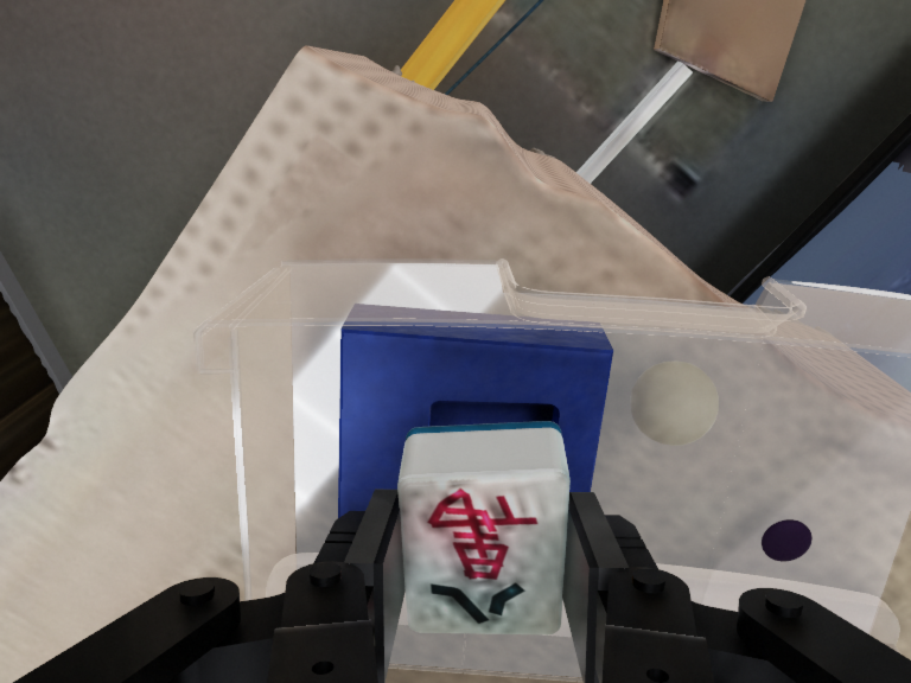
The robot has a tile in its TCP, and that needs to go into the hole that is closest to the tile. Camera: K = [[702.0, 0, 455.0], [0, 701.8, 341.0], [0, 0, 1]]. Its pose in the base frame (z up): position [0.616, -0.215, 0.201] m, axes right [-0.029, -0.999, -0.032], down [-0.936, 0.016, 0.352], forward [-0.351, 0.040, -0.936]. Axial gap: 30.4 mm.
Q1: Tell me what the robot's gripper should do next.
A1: Swing the tile's back end 5.8° toward the camera, pivoting on its leading end. Twist it 5.3° clockwise, as seen from its back end. Move the tile 1.2 mm right and 11.5 mm away from the camera. Then slide it straight in.
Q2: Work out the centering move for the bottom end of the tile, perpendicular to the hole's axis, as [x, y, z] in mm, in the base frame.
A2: [-11.5, -1.2, 0.0]
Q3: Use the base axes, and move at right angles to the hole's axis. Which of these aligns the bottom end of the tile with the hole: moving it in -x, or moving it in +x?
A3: -x
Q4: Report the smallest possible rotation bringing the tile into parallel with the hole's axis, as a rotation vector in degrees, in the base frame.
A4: [0, 6, 0]
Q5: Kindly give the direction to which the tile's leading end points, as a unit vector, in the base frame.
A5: [0.10, -0.01, -0.99]
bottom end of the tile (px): (483, 500)
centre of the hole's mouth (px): (487, 474)
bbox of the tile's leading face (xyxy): [404, 419, 561, 573]
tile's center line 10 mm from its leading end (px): (483, 530)
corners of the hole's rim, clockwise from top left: (429, 395), (560, 405), (541, 547), (420, 537)
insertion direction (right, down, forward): [0.03, -0.35, 0.94]
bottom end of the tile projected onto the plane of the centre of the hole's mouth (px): (482, 437)
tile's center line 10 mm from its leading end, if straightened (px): (483, 526)
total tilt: 5.8°
